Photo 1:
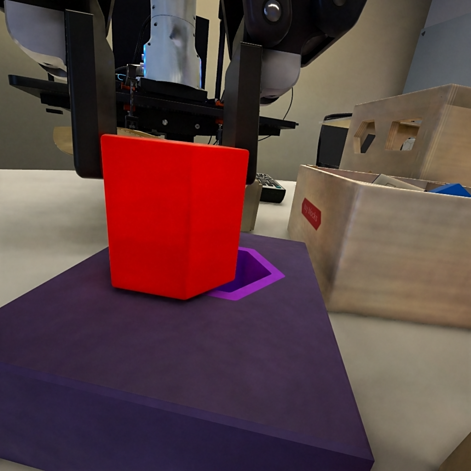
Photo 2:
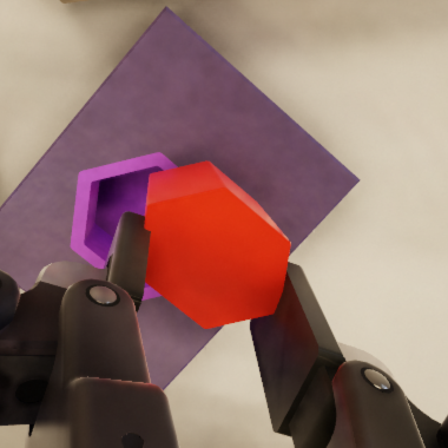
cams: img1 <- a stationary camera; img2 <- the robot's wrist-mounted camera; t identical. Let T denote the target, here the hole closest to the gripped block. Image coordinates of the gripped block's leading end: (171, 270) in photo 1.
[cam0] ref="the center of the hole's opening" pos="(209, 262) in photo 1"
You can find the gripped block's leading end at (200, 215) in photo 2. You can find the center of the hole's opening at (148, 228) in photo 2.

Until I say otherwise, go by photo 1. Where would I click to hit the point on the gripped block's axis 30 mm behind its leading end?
(173, 177)

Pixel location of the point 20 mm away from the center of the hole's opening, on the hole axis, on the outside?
(214, 212)

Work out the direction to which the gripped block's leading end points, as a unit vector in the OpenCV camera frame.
[-0.10, 0.93, 0.34]

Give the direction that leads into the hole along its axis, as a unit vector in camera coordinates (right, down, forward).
[-0.12, 0.94, 0.33]

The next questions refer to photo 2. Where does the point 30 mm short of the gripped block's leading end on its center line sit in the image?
(210, 247)

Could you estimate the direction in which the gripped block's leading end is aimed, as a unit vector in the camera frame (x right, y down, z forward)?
[-0.04, -0.17, 0.98]

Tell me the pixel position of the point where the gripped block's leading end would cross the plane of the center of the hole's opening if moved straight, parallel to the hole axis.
(199, 213)

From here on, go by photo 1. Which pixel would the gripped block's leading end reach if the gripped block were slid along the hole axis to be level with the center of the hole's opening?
(171, 276)

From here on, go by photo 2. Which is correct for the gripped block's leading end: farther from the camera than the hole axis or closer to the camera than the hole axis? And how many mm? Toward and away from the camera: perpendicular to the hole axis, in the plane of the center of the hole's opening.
Closer, 4.2 mm

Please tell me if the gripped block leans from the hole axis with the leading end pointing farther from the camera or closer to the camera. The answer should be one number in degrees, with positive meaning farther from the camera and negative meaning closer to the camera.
0
